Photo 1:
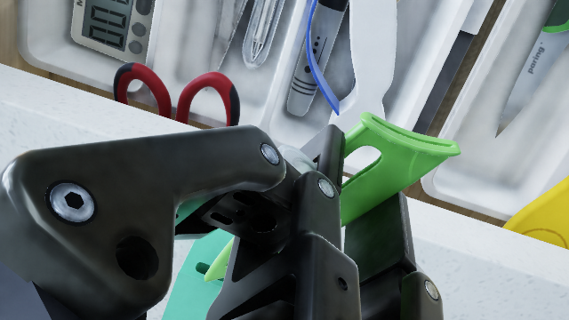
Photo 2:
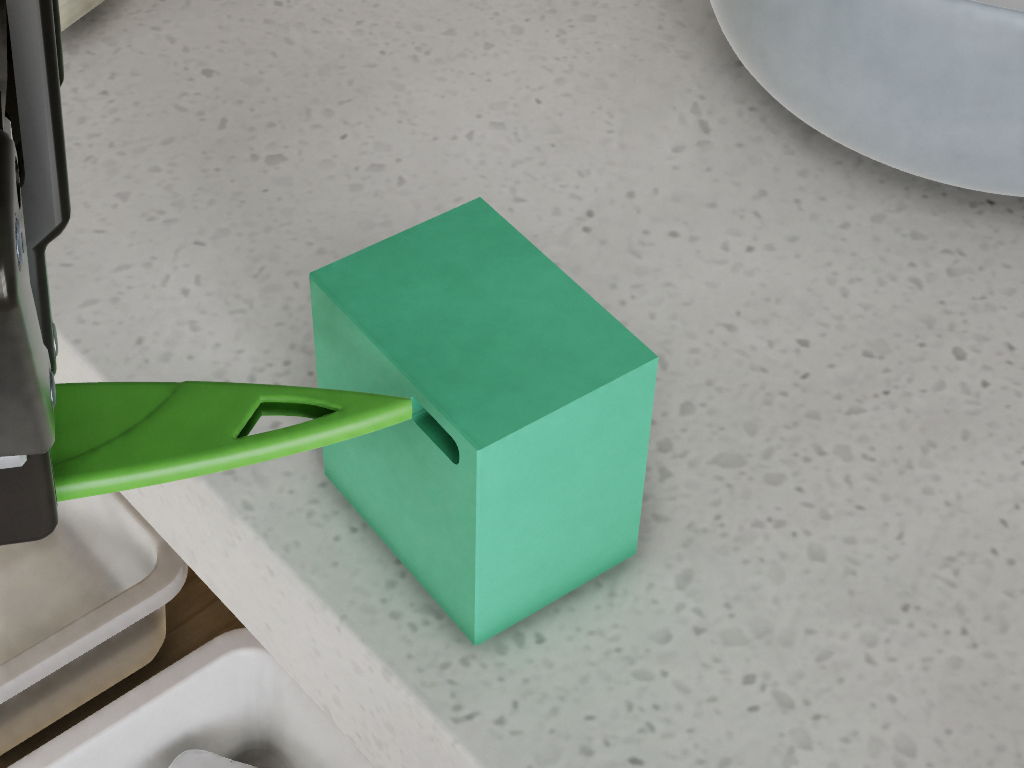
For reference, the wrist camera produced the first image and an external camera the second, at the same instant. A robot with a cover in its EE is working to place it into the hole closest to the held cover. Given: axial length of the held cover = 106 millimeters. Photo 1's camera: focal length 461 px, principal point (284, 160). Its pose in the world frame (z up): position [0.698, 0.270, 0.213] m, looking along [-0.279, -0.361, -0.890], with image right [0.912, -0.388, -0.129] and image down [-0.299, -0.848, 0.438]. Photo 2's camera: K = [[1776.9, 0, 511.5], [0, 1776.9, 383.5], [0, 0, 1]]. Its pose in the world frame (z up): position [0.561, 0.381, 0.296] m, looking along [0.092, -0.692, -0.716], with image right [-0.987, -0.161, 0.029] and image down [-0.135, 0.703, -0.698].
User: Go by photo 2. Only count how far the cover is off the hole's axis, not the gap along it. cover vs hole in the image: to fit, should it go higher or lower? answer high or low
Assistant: low

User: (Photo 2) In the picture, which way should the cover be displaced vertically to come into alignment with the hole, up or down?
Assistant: Down

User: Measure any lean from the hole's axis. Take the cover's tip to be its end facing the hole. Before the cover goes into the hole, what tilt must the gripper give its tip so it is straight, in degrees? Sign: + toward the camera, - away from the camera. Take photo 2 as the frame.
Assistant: -16.5°

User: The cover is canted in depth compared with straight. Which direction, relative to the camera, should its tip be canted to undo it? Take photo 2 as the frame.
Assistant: Away from the camera

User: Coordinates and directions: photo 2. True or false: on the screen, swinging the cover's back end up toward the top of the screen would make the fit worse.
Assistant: True

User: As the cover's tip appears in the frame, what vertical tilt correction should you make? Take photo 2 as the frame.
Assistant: Tip tilted up

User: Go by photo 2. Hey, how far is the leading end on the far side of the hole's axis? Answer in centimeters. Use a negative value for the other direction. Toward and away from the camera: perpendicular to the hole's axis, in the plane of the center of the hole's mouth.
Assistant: -0.9

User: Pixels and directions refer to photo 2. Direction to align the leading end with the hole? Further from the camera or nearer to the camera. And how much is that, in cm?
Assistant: further, 0.9 cm

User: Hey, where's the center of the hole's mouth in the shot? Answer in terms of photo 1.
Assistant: (213, 272)

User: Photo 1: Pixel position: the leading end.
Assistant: (206, 277)

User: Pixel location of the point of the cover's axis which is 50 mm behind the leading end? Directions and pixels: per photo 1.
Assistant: (303, 216)

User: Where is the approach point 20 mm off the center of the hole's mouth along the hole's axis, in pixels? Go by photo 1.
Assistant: (228, 237)

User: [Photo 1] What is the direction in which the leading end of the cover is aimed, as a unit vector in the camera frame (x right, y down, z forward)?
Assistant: [-0.74, 0.53, 0.40]

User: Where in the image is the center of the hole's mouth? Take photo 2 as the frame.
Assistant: (433, 430)

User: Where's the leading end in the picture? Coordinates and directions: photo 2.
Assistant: (411, 408)

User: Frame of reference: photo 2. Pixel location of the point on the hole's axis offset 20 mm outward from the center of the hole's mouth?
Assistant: (337, 479)

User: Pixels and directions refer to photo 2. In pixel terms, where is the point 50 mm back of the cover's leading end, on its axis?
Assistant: (112, 430)

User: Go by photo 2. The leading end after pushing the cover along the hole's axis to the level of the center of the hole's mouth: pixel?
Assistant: (439, 394)

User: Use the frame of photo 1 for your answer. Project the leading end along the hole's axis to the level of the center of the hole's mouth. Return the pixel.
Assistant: (202, 288)
